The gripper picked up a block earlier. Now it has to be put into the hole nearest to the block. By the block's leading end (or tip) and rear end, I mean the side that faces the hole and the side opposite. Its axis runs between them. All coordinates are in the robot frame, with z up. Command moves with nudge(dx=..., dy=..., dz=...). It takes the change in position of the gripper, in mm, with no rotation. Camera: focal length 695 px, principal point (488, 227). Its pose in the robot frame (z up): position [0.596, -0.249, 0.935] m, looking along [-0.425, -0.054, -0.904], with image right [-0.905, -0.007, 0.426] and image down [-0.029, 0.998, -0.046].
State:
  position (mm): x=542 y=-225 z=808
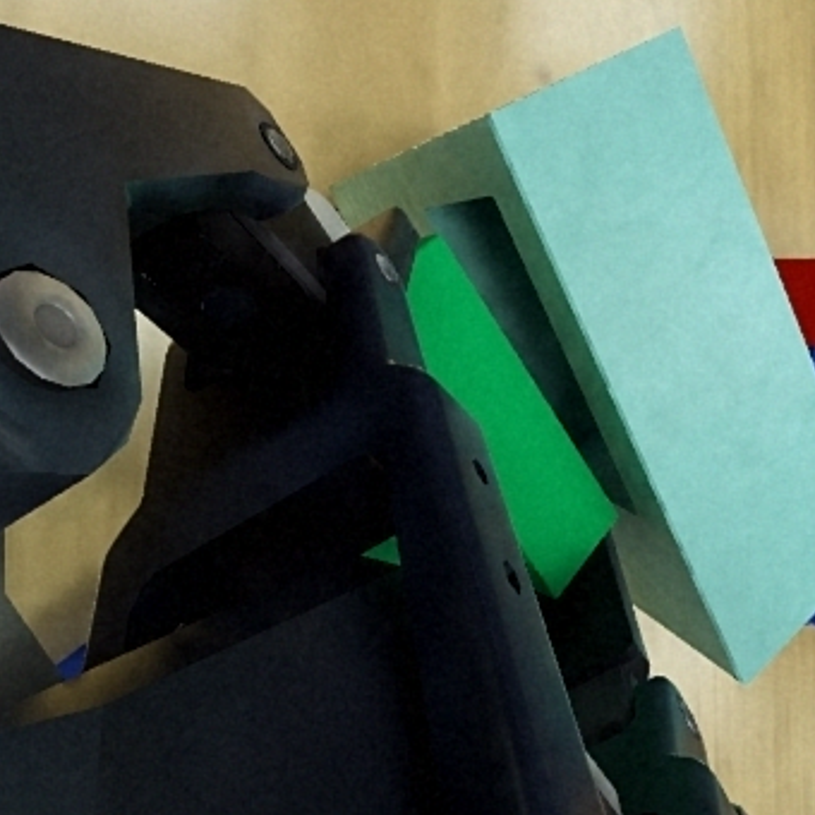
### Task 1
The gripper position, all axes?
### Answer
x=542 y=-225 z=808
